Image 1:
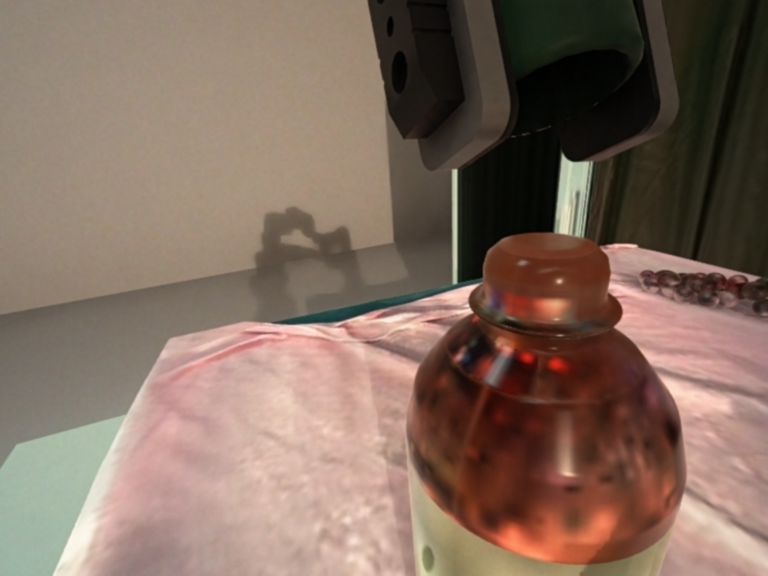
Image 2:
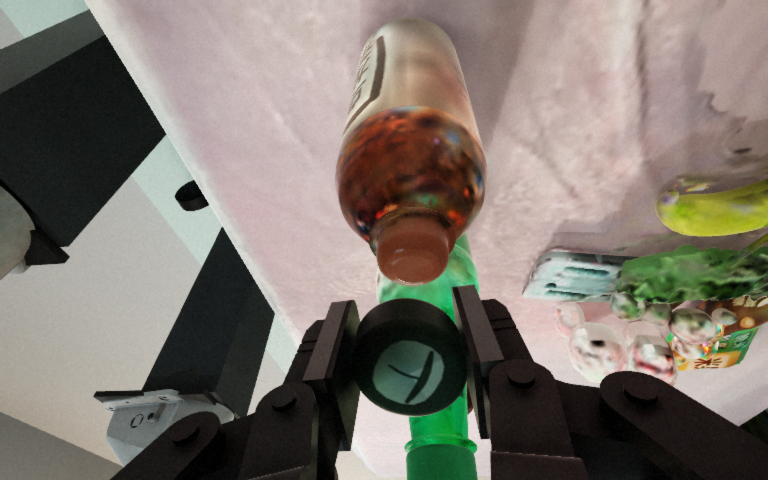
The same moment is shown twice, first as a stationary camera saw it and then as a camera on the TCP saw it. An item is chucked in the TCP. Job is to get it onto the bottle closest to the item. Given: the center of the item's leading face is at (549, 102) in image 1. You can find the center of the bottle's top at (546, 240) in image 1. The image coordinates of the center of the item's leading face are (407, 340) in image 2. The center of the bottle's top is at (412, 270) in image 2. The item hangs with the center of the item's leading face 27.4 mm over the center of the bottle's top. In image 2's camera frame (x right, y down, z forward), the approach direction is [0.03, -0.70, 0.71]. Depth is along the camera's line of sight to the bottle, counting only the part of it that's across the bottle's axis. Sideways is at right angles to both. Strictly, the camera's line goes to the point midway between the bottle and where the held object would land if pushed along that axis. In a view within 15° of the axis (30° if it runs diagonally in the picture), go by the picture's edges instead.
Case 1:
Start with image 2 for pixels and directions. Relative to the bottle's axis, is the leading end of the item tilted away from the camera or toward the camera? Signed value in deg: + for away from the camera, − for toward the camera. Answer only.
28
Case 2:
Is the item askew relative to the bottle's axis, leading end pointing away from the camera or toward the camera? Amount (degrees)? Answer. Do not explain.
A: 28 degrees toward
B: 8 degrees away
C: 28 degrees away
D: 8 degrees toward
C
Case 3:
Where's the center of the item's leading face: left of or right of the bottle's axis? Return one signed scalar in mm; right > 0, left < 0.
-2.3
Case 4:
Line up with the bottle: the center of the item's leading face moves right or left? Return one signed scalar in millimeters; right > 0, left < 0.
2.3
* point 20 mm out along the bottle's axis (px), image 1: (554, 143)
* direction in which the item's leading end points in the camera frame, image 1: [0.20, 0.98, -0.08]
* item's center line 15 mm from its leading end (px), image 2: (407, 371)
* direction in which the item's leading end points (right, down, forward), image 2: [0.07, -0.29, 0.95]
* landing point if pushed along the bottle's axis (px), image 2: (406, 271)
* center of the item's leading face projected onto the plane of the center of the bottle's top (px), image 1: (538, 242)
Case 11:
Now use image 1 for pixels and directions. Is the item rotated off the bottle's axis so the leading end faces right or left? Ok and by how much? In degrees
right, 17 degrees
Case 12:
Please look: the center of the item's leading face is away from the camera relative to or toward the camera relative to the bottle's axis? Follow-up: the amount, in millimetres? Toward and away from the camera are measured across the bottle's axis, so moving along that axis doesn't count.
toward, 1.7 mm
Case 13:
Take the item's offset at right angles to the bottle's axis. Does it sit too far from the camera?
No.
